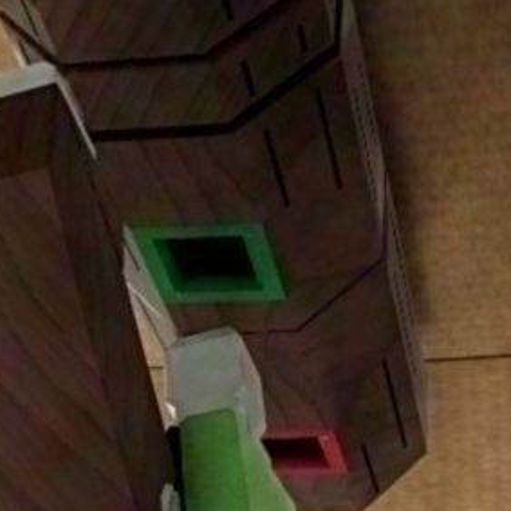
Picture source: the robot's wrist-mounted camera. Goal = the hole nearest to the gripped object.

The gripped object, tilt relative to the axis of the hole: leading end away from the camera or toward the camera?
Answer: Away
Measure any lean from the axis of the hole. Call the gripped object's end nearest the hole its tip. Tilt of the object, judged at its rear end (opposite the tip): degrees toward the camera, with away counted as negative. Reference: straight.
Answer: 11°
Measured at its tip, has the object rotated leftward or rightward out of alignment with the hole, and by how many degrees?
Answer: Leftward, 9°
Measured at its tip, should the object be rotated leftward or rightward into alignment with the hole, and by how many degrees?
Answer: Rightward, 9°
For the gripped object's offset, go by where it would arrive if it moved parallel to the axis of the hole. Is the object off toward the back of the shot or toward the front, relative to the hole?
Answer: Toward the back
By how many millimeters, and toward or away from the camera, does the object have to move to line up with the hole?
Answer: 3.4 mm toward the camera.
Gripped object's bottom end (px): (211, 348)
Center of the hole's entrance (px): (209, 265)
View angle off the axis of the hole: 56°
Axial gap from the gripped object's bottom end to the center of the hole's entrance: 13.4 mm
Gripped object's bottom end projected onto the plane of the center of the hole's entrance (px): (220, 278)
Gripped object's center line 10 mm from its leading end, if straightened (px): (203, 404)
